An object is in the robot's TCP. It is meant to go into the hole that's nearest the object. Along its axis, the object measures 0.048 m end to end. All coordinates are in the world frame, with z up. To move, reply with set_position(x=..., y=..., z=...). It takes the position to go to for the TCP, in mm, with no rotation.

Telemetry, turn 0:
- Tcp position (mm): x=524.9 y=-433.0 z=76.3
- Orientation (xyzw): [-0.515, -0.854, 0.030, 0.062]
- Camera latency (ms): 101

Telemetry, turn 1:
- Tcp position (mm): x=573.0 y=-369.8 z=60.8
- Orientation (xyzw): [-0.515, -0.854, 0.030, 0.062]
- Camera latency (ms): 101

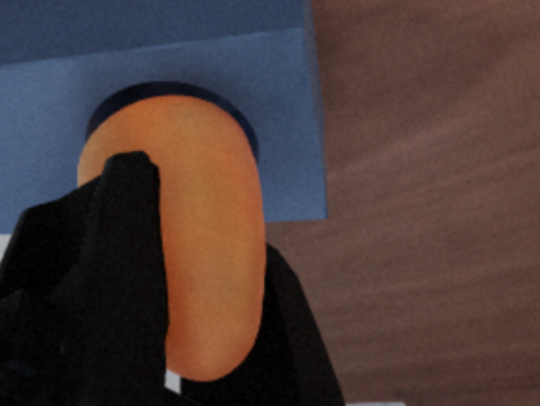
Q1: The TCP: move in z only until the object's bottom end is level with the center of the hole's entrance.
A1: set_position(x=573.0, y=-369.8, z=51.5)
